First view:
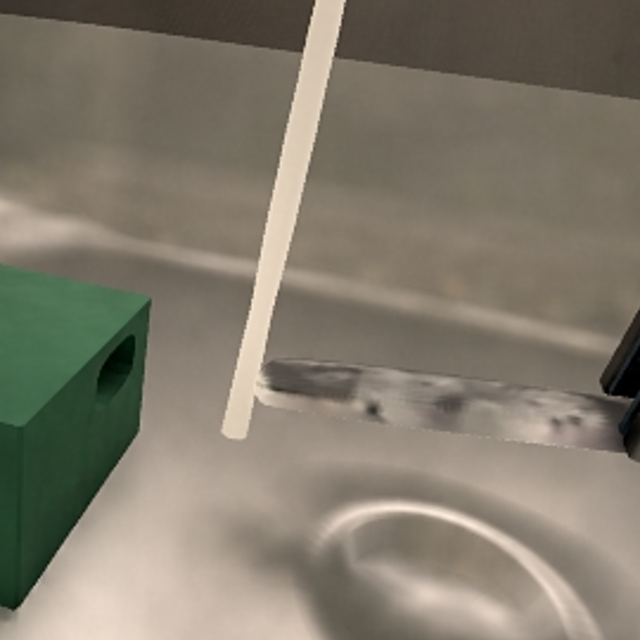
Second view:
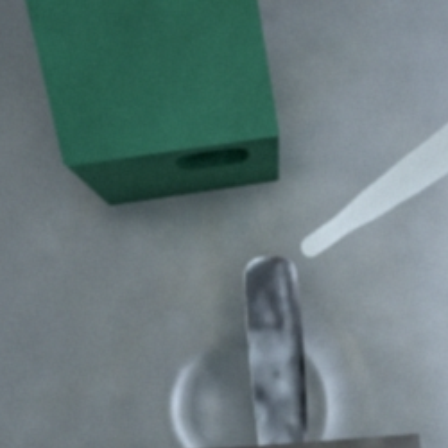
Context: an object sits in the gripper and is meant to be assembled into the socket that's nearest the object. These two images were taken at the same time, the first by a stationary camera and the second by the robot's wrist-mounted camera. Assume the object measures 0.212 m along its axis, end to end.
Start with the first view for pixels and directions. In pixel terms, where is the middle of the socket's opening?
(116, 371)
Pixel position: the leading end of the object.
(260, 378)
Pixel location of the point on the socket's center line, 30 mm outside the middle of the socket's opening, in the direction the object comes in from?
(252, 403)
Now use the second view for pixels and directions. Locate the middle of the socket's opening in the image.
(213, 159)
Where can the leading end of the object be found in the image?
(269, 259)
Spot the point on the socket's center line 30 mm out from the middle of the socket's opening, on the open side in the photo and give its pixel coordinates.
(232, 266)
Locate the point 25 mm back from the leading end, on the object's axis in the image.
(275, 342)
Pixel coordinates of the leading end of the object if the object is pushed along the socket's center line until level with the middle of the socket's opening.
(251, 153)
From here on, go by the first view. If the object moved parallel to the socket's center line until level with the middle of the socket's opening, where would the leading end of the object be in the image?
(135, 349)
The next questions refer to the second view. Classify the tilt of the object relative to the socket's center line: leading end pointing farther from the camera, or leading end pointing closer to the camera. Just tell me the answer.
Farther
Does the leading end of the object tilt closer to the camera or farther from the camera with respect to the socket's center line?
Farther
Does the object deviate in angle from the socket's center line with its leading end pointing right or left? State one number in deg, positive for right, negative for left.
6
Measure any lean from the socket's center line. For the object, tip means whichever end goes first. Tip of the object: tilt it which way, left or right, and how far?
6° to the left
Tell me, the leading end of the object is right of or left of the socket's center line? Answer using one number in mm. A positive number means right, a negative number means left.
11.2
